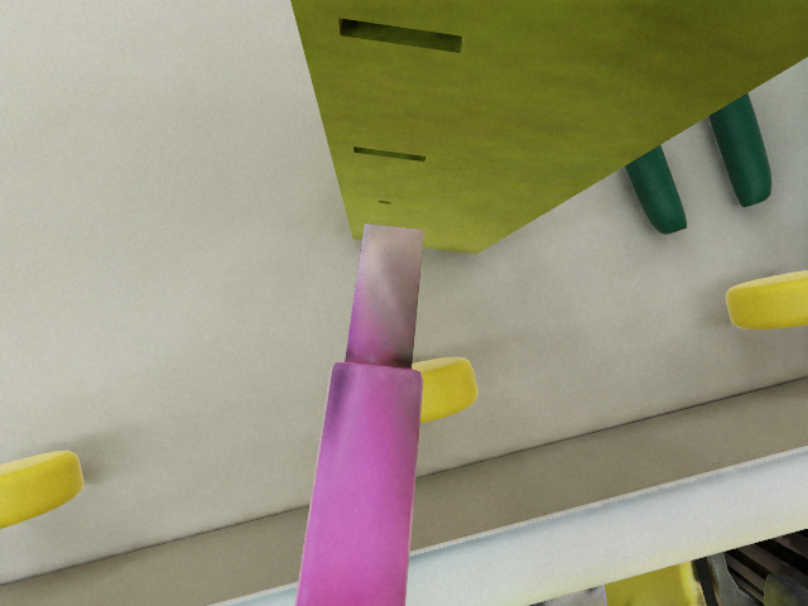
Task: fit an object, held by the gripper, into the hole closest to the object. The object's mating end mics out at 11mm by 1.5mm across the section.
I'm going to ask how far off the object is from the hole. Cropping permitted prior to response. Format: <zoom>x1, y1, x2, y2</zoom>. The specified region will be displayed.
<zoom>160, 40, 580, 460</zoom>
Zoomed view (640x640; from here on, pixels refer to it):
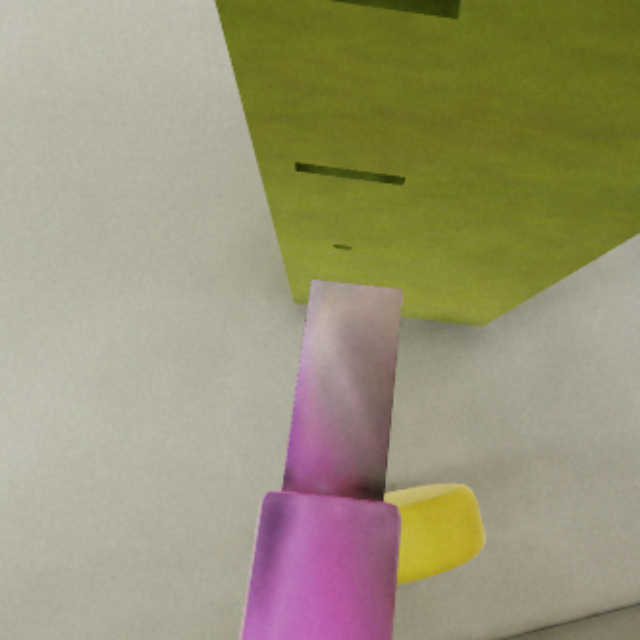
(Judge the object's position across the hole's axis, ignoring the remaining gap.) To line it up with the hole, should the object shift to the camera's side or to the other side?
the camera's side
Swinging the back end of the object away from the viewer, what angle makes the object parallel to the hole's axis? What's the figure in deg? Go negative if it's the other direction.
+21
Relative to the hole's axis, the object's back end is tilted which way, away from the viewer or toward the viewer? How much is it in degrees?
toward, 21 deg
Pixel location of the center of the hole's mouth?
[350, 174]
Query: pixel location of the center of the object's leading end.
[357, 286]
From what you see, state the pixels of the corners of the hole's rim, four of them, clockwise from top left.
[294, 162], [405, 177], [403, 185], [295, 171]
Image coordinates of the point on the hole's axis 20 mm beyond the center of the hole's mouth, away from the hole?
[329, 344]
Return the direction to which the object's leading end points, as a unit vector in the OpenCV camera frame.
[0.09, -0.92, 0.38]
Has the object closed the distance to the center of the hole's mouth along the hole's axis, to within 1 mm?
no
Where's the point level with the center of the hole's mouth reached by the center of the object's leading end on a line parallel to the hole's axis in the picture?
[369, 183]
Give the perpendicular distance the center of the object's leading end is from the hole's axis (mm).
3.7 mm
